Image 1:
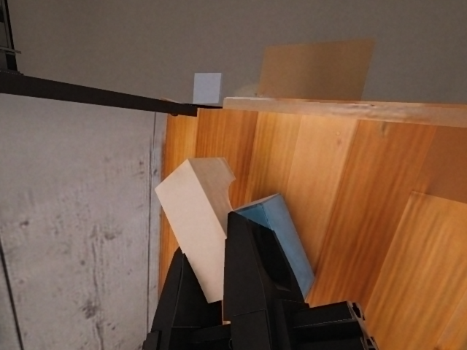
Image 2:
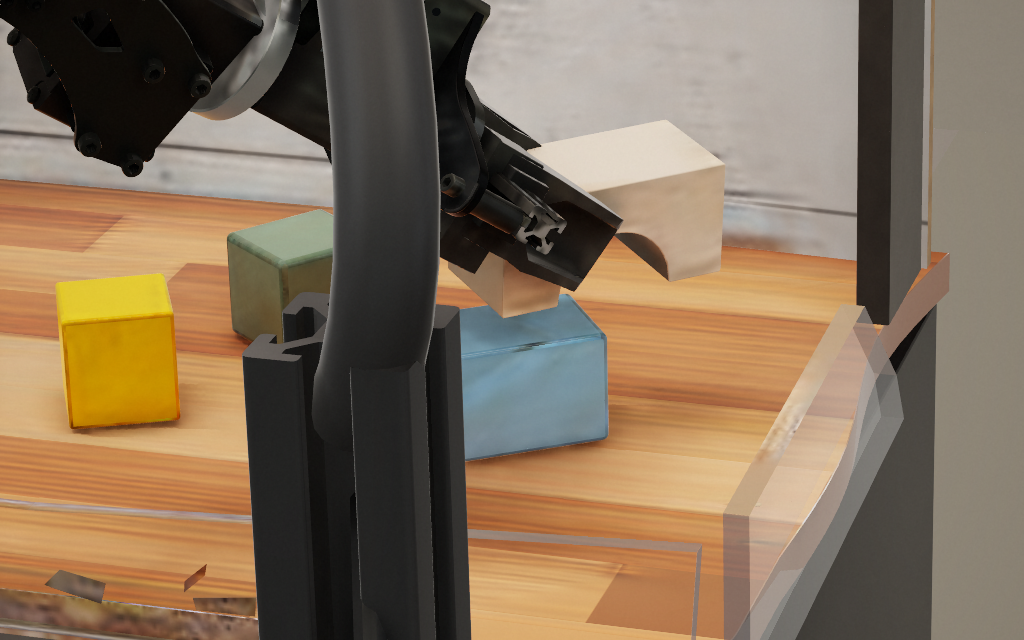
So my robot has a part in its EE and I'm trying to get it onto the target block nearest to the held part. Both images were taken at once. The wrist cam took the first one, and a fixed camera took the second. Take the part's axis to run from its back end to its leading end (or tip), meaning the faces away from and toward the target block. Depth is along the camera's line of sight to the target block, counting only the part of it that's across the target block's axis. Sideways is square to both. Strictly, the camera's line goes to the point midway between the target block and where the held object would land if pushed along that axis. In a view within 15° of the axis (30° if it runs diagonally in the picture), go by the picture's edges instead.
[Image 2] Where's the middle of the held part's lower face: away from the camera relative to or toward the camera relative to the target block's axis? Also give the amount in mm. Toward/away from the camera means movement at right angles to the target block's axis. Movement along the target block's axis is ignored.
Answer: 9.1 mm away

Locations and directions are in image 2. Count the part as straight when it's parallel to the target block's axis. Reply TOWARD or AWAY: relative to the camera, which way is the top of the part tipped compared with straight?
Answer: TOWARD

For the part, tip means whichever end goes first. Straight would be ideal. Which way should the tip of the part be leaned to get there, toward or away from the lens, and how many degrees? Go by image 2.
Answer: Toward the lens, 4°

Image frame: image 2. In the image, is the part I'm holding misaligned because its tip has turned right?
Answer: No

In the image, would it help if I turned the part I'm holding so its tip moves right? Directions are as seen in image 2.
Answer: Yes

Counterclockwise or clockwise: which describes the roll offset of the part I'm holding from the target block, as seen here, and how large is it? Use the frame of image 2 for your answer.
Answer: Counterclockwise, 10°.

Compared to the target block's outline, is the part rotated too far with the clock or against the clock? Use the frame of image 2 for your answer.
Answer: against

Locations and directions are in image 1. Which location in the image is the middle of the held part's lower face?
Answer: (231, 215)

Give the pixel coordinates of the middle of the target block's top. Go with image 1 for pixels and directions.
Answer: (260, 256)

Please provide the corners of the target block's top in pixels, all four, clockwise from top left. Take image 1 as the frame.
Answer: (225, 213), (261, 202), (302, 308), (259, 305)

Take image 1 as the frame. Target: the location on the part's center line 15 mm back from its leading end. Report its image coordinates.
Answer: (215, 222)

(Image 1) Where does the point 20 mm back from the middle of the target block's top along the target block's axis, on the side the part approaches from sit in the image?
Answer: (241, 273)

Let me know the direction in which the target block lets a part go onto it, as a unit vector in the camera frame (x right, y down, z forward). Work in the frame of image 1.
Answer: [0.60, -0.14, 0.79]

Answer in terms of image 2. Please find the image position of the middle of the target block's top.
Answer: (471, 329)

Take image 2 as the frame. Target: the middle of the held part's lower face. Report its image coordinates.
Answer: (584, 270)

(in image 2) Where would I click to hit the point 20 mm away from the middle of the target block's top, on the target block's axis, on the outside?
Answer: (469, 253)

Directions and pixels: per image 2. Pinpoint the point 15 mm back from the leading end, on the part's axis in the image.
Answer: (586, 215)

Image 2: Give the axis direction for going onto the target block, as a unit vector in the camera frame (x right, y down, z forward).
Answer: [0.03, 0.92, 0.38]

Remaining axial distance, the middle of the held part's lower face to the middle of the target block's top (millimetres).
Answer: 11.0 mm

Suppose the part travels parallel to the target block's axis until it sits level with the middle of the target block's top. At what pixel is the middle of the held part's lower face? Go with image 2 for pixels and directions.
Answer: (585, 312)

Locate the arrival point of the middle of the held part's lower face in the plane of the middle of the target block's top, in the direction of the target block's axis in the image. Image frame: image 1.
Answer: (242, 209)

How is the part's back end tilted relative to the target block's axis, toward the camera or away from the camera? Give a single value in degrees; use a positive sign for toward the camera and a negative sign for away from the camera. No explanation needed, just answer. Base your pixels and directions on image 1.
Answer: +5

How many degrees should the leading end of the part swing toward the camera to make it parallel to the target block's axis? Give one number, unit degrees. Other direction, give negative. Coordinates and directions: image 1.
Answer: +5
